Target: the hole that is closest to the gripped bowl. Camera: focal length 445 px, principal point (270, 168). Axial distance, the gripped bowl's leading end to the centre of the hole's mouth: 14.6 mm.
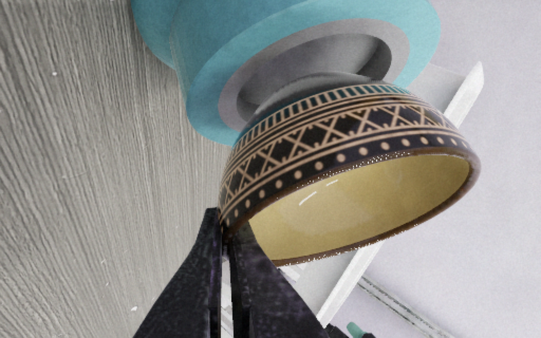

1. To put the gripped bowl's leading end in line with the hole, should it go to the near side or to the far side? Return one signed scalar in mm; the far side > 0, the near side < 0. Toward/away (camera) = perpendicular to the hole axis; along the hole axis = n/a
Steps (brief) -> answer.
Leading end at (308, 107), hole at (314, 87)
Gap along the axis ≈ 14.6 mm
Pushed straight in, it lands at (299, 82)
Its miss has a component of 10.1 px to the near side
Scale that way ≈ 0.95 px/mm
Offset = 10.1 / 0.95 = 10.6 mm
Final answer: 10.6

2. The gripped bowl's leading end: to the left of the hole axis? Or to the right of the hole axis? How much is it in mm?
5.9 mm left

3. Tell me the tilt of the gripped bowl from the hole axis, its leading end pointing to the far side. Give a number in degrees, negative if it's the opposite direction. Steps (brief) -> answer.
If it were straight, the gripped bowl would be seen about 64° from end-on
It's seen about 58° from end-on
Its rear end leans 64 - 58 = 6° to the near side, so its leading end points to the far side
Final answer: 6
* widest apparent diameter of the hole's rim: 164 px
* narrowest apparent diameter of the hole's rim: 78 px
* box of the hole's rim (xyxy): [236, 33, 391, 128]
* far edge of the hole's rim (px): (324, 118)
